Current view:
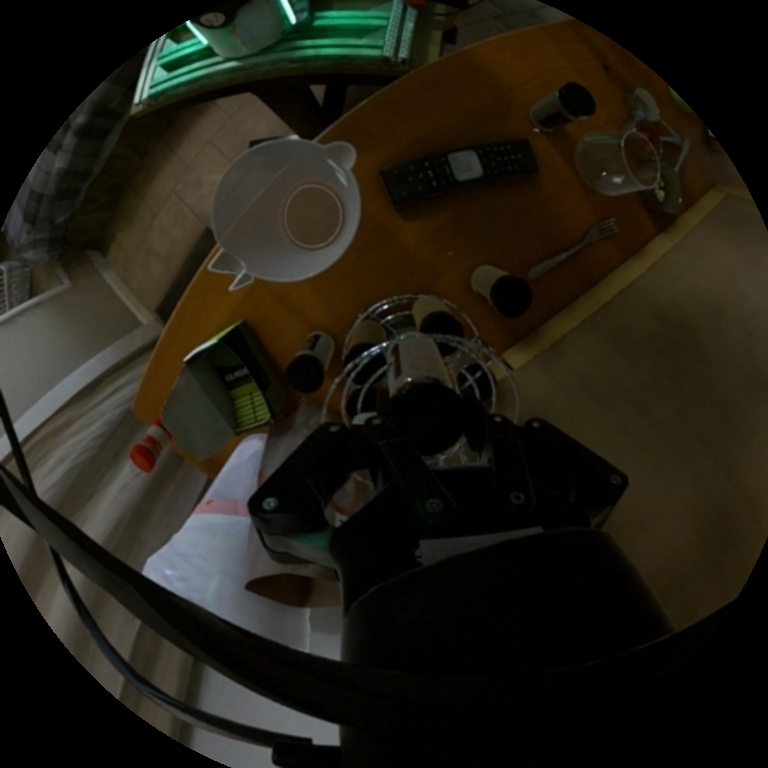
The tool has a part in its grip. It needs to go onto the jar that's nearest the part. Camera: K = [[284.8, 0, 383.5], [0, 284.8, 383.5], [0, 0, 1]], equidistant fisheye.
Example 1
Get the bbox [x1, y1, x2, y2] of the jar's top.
[389, 375, 456, 431]
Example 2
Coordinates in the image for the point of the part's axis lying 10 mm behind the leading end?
[427, 420]
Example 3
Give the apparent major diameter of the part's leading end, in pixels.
76
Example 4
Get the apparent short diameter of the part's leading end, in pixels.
69
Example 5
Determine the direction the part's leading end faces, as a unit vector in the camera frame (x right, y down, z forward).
[0.00, -0.29, 0.96]
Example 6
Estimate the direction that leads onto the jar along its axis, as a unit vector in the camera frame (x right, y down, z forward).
[0.00, -0.52, 0.86]
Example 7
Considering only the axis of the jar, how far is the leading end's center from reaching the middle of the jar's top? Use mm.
7.9 mm
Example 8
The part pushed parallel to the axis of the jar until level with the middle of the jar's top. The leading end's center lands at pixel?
[423, 405]
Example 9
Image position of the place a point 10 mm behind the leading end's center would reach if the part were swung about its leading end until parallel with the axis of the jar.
[427, 424]
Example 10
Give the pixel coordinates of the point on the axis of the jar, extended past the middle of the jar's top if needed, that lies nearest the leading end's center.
[424, 413]
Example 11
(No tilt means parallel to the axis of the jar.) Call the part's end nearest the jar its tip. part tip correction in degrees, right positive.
3
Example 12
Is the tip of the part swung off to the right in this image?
No.
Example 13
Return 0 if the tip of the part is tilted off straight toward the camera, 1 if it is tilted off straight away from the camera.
1
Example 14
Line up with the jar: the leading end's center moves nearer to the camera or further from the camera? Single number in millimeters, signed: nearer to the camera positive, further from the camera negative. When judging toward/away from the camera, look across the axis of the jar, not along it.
0.5
